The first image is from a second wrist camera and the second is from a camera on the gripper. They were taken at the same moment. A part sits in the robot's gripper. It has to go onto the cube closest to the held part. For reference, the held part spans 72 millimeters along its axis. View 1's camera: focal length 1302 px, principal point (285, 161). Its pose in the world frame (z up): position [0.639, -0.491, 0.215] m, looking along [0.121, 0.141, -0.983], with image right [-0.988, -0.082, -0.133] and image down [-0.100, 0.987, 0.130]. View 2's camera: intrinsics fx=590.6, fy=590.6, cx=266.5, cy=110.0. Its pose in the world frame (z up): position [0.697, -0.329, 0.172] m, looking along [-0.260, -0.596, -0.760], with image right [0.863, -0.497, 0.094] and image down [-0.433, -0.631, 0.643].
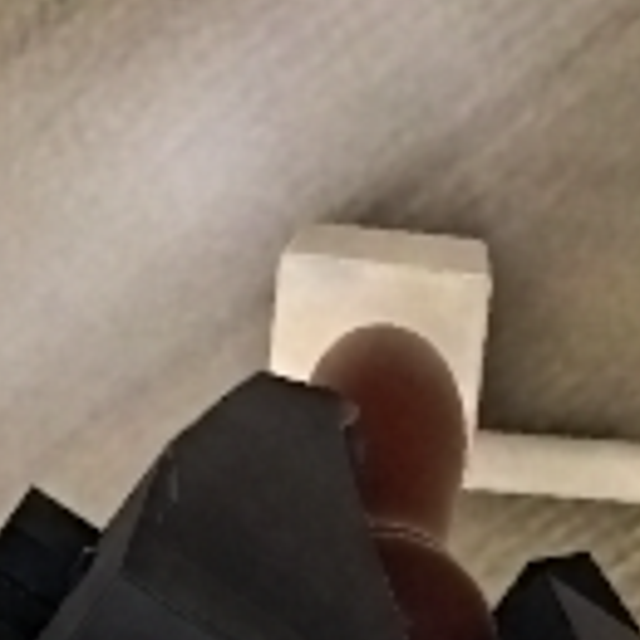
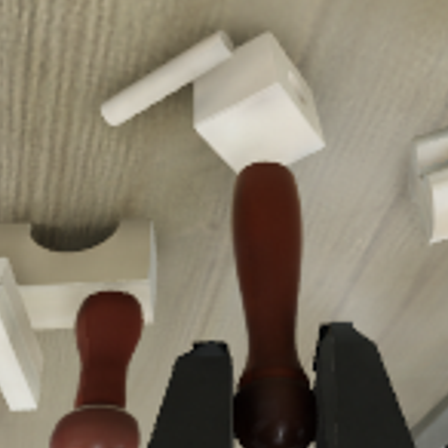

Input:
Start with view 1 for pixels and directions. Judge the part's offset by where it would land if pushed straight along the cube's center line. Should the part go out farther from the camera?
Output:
Yes

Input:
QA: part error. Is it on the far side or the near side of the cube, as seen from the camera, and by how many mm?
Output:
Near side, 2.8 mm

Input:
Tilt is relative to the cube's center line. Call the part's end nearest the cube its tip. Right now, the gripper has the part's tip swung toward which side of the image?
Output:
Left
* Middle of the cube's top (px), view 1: (373, 373)
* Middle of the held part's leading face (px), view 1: (382, 388)
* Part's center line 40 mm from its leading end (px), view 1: (382, 523)
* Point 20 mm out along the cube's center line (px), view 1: (362, 421)
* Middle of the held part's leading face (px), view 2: (264, 180)
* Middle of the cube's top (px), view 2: (261, 138)
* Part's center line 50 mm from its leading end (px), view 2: (272, 351)
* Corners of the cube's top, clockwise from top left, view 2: (192, 128), (279, 84), (326, 148), (246, 186)
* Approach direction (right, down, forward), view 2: [-0.09, -0.64, 0.76]
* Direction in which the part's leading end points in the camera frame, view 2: [-0.03, -0.66, 0.75]
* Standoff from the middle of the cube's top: 0.0140 m
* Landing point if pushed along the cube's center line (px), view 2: (260, 146)
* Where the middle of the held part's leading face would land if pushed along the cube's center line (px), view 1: (388, 357)

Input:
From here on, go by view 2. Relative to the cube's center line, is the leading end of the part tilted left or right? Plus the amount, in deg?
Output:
Right, 3°

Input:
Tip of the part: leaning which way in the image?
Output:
Right
